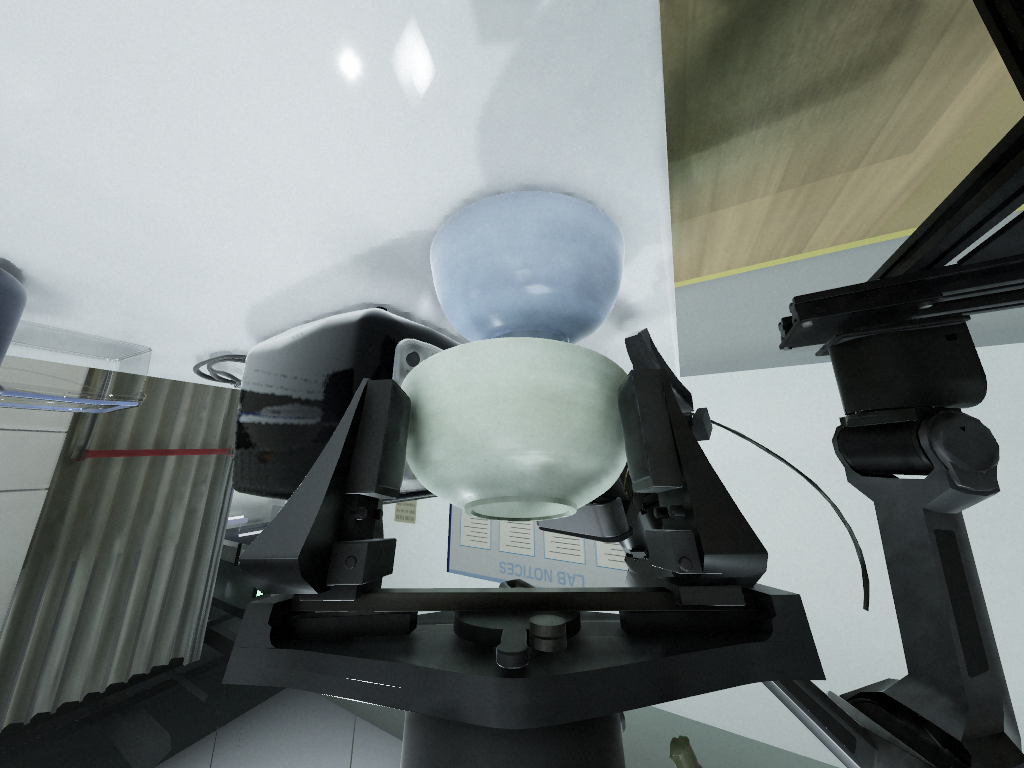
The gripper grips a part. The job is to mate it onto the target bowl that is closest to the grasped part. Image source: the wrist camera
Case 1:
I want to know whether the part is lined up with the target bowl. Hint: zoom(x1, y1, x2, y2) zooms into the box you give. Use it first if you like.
zoom(320, 160, 730, 570)
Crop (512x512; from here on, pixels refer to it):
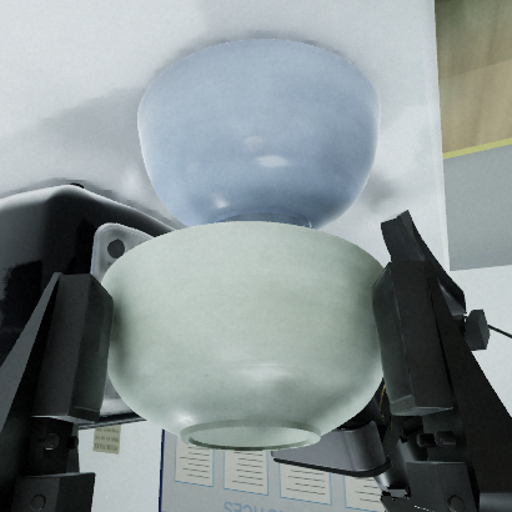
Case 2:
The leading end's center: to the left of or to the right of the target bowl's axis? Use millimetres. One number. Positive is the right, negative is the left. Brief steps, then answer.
Leading end at (246, 312), target bowl at (259, 232)
Gap along the axis ≈ 44.9 mm
Pushed straight on, it lands at (245, 222)
Its miss has a component of 14.0 px to the left
Scale that way ≈ 1.94 px/mm
Offset = 14.0 / 1.94 = 7.2 mm
So: -7.2
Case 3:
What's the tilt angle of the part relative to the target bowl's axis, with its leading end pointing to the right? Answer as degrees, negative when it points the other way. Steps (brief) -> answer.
Leading end at (246, 312)
50 mm back along its center line: (248, 423)
If it were straight, that would be at (247, 424)
The difference has a component of 1.8 px to the right
At about 2.38 px/mm, that's 1.8 / 2.38 = 0.8 mm
Its tail end leans asin(0.8 / 50) = 1° that way, so its leading end points to the left
So: -1
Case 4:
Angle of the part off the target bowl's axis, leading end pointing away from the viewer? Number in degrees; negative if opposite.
19
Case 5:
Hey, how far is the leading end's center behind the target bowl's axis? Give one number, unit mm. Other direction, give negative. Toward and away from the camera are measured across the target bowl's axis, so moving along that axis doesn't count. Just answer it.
-14.4
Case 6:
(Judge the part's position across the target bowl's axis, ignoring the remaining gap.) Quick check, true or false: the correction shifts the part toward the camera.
False
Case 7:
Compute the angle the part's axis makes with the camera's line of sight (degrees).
62
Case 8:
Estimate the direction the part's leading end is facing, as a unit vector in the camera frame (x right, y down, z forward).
[-0.01, -0.84, 0.54]
